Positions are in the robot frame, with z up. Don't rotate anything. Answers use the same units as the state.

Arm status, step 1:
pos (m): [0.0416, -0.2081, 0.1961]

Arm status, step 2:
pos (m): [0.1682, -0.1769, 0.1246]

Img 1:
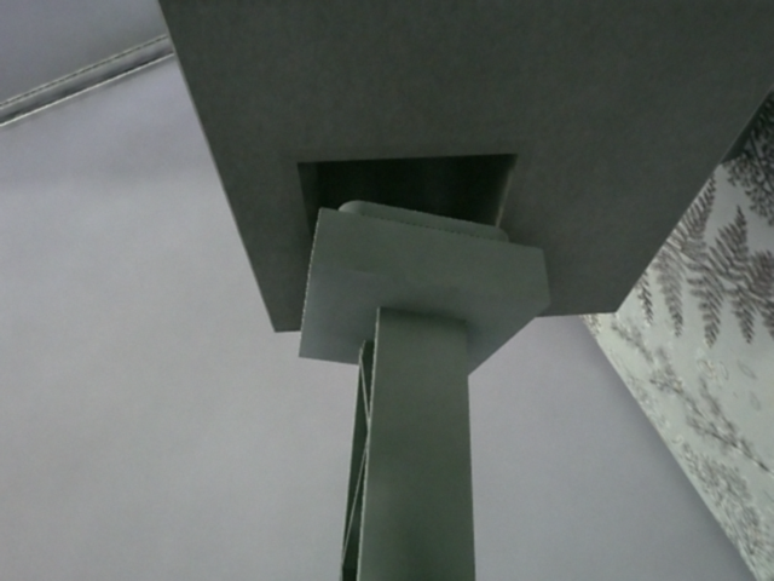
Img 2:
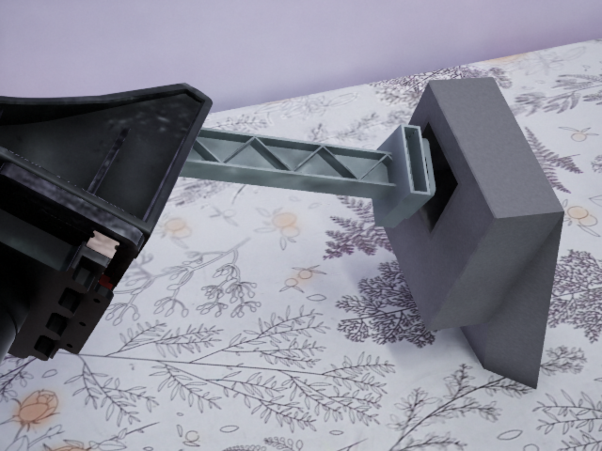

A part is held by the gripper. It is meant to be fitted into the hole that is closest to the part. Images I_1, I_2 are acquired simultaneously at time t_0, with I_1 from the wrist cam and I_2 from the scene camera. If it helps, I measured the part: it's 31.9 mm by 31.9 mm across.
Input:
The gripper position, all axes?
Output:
[0.1682, -0.1769, 0.1246]
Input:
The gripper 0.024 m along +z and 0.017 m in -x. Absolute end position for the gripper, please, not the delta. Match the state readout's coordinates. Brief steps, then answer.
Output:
Now at [0.1682, -0.1769, 0.1246]
Move by [-0.0170, 0.0000, 0.0240]
x: 0.1682 - 0.0170 = 0.1512
y: -0.1769 + 0.0000 = -0.1769
z: 0.1246 + 0.0240 = 0.1486
So: [0.1512, -0.1769, 0.1486]
